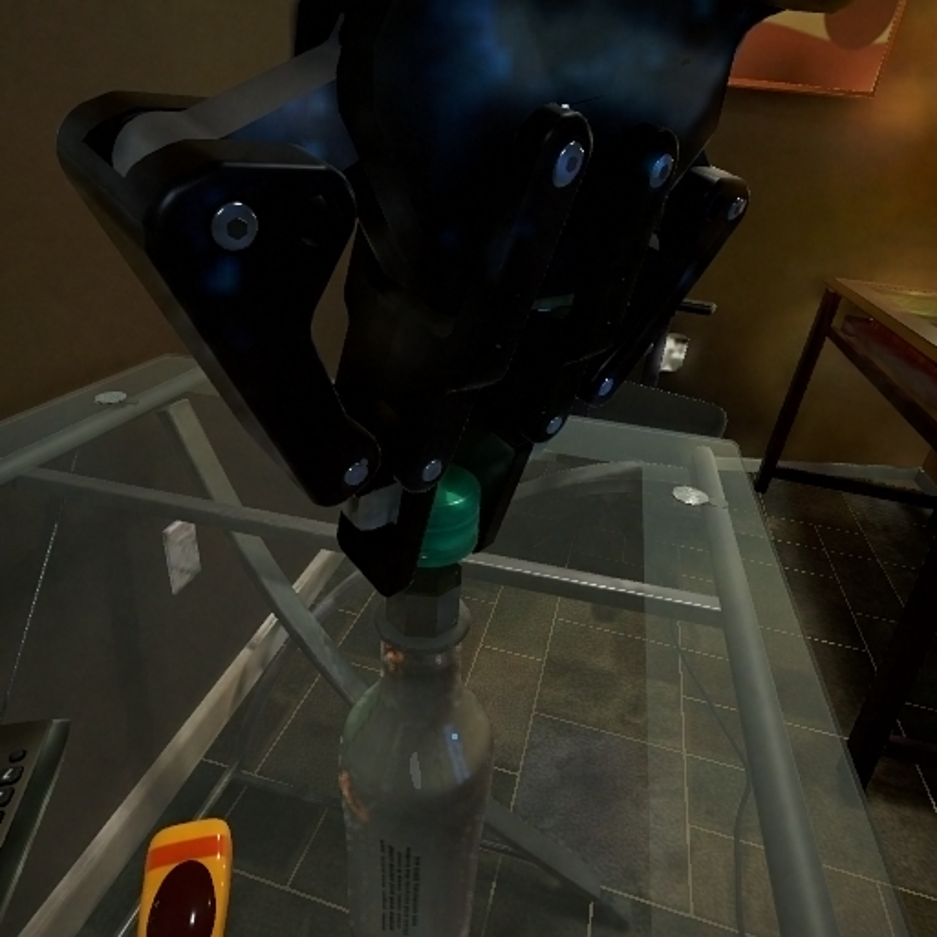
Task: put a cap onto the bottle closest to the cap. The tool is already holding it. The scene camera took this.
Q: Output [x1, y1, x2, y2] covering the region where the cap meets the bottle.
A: [310, 470, 500, 660]
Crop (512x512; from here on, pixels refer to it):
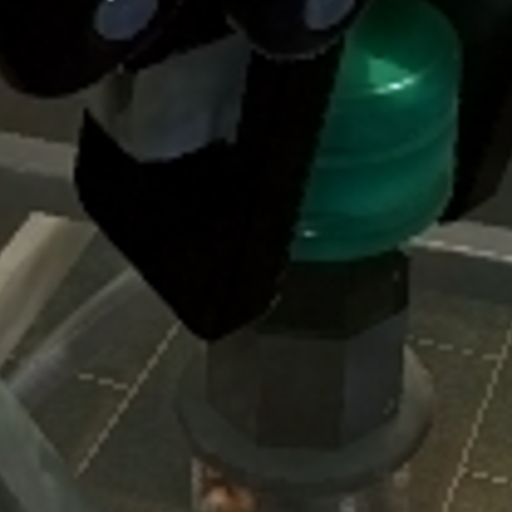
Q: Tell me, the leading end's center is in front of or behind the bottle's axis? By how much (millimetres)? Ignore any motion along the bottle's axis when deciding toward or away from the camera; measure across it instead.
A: behind, 1.7 mm
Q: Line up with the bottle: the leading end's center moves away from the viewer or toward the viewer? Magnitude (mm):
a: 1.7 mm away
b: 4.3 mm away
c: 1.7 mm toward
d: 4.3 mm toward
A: c
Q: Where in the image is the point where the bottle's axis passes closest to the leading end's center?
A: (315, 192)
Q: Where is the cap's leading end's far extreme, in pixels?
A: (321, 112)
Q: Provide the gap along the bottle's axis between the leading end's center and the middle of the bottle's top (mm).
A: 9.7 mm
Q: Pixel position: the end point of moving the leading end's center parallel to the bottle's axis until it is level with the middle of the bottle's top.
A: (314, 264)
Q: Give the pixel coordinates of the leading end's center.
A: (318, 182)
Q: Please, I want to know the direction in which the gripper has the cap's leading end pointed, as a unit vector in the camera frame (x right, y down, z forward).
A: [-0.07, 0.88, 0.46]
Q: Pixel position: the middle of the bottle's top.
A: (311, 274)
